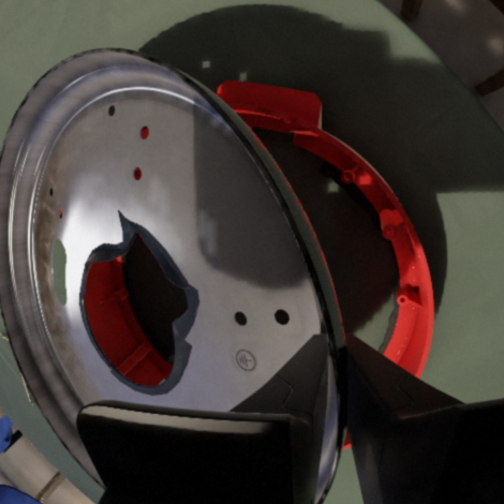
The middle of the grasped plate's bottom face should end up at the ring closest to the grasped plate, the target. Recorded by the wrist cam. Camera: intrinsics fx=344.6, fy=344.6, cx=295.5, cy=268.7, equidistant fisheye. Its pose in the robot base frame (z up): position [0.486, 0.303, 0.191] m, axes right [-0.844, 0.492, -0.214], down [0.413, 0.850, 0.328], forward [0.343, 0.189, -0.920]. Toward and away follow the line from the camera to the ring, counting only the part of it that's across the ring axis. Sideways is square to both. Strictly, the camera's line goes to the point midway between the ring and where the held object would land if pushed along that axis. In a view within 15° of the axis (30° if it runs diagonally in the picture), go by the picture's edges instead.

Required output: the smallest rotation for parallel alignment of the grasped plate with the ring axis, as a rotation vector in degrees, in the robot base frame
[-11, -7, 0]
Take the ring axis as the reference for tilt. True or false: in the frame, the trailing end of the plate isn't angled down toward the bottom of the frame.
True
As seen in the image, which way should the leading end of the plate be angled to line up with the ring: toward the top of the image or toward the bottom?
top
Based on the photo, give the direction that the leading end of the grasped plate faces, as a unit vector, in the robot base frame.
[-0.13, 0.18, -0.97]
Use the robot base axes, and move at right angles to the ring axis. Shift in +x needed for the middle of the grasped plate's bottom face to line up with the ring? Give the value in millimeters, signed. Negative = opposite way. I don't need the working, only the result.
-9.8
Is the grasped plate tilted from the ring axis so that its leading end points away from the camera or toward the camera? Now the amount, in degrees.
Toward, 5°
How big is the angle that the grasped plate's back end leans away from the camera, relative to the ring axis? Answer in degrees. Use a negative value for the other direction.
5
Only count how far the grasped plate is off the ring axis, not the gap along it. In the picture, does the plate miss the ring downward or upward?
It misses upward in the picture.
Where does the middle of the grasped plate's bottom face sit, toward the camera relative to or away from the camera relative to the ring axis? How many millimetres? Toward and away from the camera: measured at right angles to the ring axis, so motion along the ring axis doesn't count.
Away, 3.7 mm
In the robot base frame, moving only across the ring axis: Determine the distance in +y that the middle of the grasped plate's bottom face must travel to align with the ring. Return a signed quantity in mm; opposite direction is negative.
23.4
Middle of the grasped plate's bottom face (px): [146, 332]
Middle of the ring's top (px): [215, 332]
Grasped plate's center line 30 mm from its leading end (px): [98, 355]
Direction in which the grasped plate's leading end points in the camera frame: [0.41, -0.22, 0.89]
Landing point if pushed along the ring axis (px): [180, 303]
